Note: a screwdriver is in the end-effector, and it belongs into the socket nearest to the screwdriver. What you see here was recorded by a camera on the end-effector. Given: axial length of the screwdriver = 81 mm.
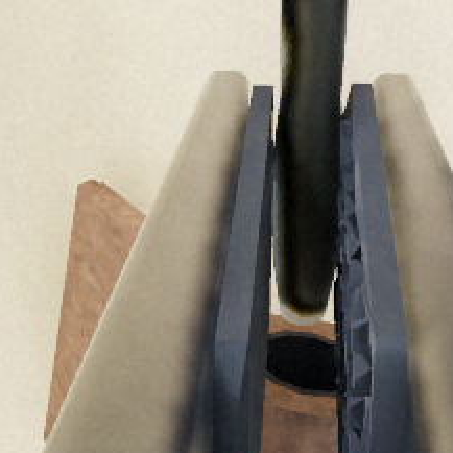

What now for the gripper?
Swing the screwdriver's rear end 8 degrees right and 14 degrees to the far side, pivoting on its leading end. Move the screwdriver 2.0 mm right. Then guide it straight in.

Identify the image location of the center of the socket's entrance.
(308,362)

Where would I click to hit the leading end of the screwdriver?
(302,310)

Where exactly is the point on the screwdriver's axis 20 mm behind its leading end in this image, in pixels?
(308,154)

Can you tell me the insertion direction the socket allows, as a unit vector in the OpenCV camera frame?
[-0.18, 0.89, 0.42]

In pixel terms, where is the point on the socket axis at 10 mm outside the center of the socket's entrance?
(328,282)

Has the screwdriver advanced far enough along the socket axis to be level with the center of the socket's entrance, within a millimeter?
No

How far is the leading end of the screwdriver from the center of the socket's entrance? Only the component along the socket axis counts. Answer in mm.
6.1 mm

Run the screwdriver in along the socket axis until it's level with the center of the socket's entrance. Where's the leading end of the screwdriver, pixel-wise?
(291,358)
